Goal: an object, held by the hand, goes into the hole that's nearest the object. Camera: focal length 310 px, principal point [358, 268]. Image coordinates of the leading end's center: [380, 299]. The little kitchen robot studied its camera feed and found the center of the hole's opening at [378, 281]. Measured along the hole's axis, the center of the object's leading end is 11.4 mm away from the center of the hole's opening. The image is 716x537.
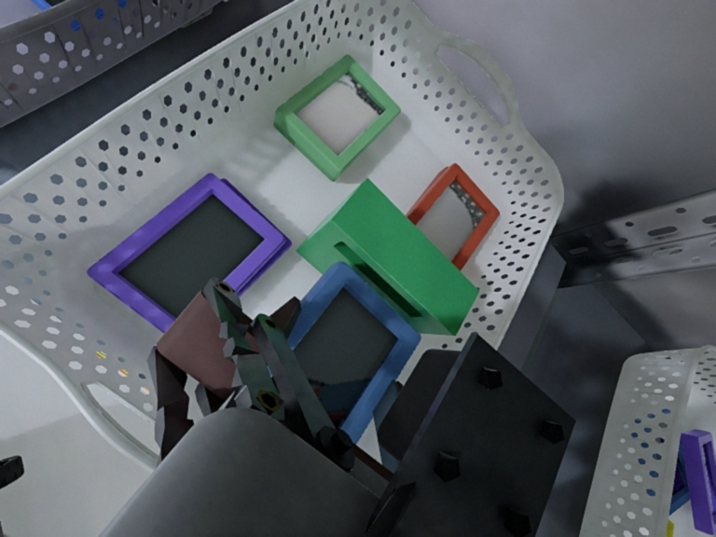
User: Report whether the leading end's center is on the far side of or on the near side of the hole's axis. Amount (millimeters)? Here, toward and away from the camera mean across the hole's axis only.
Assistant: near side, 5 mm

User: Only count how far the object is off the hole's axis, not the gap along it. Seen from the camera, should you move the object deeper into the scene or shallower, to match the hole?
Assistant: Deeper

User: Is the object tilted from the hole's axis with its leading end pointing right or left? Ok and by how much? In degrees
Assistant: right, 1°

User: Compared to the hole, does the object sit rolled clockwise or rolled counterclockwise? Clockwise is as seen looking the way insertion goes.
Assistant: clockwise

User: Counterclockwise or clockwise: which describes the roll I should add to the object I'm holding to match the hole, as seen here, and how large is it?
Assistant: Counterclockwise, 2°.
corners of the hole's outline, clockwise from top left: [332, 245], [341, 240], [424, 316], [410, 317]
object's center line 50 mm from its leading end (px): [329, 369]
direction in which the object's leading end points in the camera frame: [0.58, -0.73, 0.37]
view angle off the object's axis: 70°
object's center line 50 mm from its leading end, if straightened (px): [331, 370]
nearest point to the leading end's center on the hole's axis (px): [369, 295]
